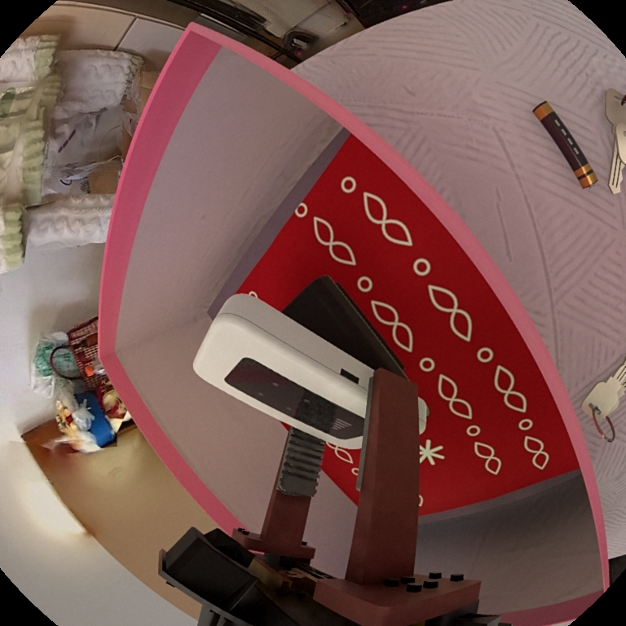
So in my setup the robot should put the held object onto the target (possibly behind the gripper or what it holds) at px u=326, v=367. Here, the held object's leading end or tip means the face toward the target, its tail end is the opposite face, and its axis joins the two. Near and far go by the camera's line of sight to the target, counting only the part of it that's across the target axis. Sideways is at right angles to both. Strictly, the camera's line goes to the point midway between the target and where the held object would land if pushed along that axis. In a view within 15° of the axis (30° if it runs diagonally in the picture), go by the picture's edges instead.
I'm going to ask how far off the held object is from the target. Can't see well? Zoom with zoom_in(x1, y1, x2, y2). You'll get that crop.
zoom_in(230, 210, 580, 560)
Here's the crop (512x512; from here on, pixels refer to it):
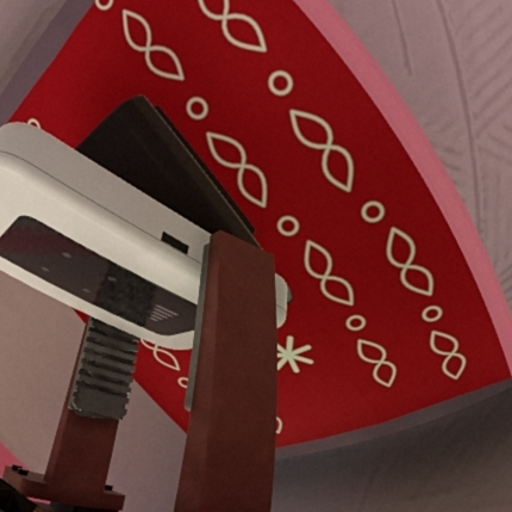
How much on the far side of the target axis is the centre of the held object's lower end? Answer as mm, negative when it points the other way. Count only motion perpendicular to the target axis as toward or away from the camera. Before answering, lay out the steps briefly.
Leading end at [120, 247], target at [140, 230]
Gap along the axis ≈ 25.7 mm
Pushed straight on, it lands at [158, 211]
Its miss has a component of 25.9 px closer to the camera
Scale that way ≈ 2.18 px/mm
Offset = 25.9 / 2.18 = 11.9 mm
So: -11.9
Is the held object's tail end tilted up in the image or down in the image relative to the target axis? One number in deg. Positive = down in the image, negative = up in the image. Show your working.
Leading end at [120, 247]
10 mm back along its center line: [111, 276]
If it were straight, that would be at [102, 264]
The difference has a component of 15.0 px down in the image
At about 3.52 px/mm, that's 15.0 / 3.52 = 4.3 mm
Its tail end leans asin(4.3 / 10) = 25° that way, so its leading end points up in the image
So: 25
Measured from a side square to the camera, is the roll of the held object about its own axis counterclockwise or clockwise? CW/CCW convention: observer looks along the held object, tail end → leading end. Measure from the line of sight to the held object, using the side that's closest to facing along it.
Clockwise
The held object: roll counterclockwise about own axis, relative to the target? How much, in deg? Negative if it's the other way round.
2
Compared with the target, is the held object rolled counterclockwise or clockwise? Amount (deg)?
2° counterclockwise
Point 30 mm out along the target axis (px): [95, 274]
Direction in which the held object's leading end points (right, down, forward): [0.25, -0.70, 0.66]
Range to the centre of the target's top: 14.9 cm
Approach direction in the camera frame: [0.50, -0.30, 0.81]
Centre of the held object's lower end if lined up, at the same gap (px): [103, 267]
